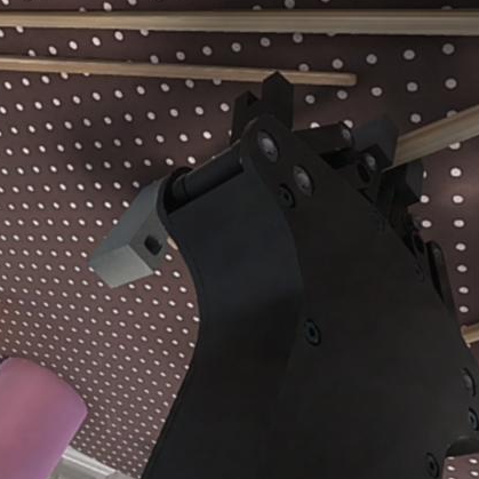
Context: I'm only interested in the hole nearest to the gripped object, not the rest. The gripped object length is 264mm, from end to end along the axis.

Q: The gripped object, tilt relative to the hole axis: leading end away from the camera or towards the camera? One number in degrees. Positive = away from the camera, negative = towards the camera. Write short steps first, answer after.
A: If it were straight, the gripped object would be seen about 44° from end-on
It's seen about 40° from end-on
Its rear end leans 44 - 40 = 4° towards the camera, so its leading end points away from the camera
Answer: 4

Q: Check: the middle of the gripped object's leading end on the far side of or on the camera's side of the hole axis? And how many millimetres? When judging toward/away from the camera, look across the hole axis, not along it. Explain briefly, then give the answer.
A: Leading end at (173, 240), hole at (153, 244)
Gap along the axis ≈ 13.9 mm
Pushed straight in, it lands at (151, 249)
Its miss has a component of 3.6 px towards the camera
Scale that way ≈ 1.82 px/mm
Offset = 3.6 / 1.82 = 2.0 mm
Answer: camera's side, 2.0 mm

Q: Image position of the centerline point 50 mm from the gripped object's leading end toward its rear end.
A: (261, 205)

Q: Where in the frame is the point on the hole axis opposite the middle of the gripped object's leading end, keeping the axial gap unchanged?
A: (174, 235)
